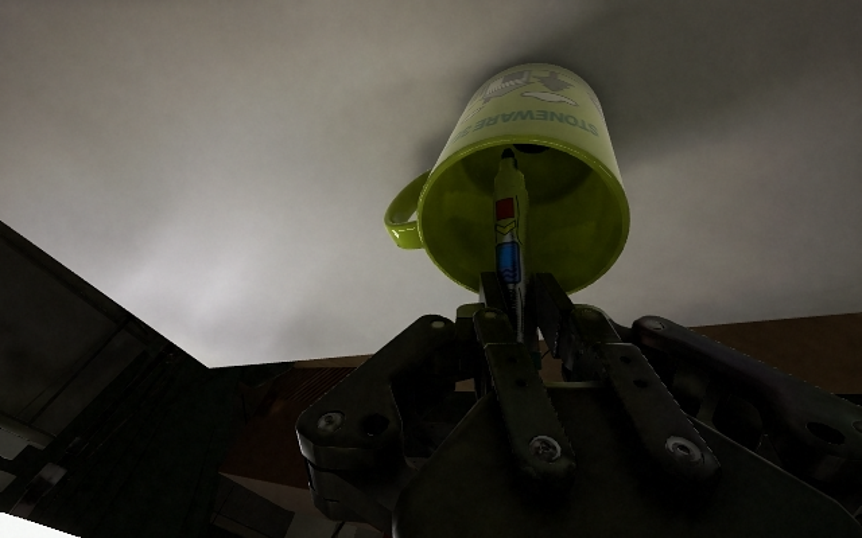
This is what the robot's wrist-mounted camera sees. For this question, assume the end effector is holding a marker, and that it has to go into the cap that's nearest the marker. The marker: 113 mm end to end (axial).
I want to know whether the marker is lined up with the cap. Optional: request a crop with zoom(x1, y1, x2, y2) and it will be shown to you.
zoom(430, 100, 570, 240)
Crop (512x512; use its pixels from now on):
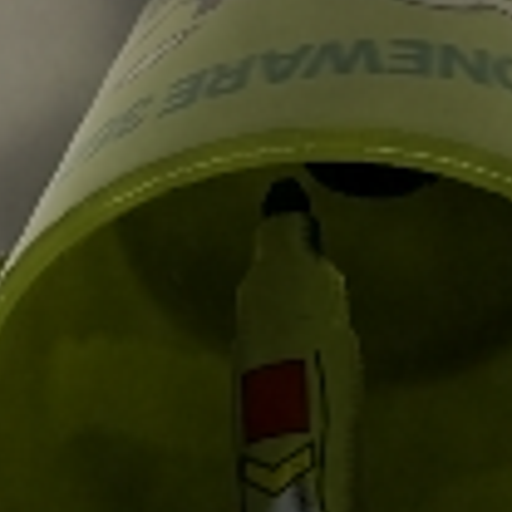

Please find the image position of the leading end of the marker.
[284, 180]

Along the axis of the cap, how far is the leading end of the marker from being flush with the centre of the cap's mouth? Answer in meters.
0.005 m

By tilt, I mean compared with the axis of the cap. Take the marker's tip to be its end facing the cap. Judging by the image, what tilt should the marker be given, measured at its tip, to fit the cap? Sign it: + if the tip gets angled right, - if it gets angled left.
15°

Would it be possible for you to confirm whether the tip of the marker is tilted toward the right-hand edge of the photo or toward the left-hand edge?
It is tilted toward the left-hand edge.

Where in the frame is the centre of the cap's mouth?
[366, 164]

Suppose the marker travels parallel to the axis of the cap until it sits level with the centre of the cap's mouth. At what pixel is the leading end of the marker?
[292, 149]

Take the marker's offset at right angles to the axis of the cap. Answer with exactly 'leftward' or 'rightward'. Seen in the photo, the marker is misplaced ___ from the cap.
leftward

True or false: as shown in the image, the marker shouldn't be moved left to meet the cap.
True

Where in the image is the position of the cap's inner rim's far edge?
[357, 192]

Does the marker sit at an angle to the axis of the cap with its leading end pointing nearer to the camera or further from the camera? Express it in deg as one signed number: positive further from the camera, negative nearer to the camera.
+2

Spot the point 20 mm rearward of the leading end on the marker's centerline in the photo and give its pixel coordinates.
[291, 313]

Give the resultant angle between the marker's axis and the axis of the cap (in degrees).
16
